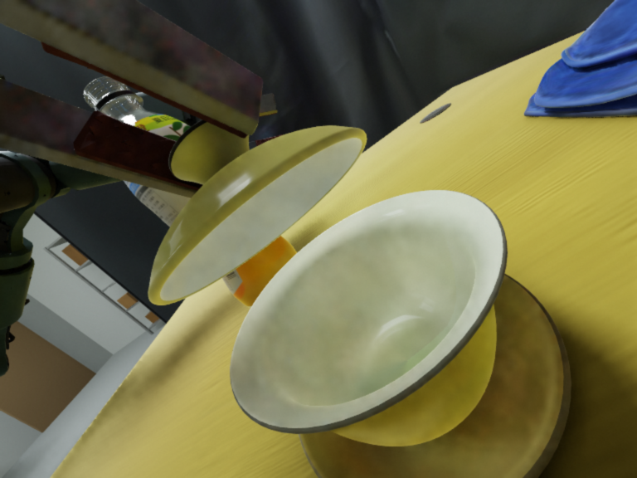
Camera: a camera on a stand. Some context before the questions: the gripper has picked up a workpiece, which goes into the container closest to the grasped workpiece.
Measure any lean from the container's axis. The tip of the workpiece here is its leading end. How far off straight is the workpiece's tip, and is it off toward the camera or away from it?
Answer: 19°, toward the camera

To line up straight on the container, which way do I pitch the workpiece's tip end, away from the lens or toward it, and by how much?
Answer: Away from the lens, 19°

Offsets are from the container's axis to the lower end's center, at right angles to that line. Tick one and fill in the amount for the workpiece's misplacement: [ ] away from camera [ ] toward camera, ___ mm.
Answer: Away from camera, 5 mm

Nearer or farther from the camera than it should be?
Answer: farther

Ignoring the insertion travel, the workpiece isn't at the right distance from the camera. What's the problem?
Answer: It's too far from the camera.

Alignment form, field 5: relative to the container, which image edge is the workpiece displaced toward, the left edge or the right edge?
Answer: Left edge
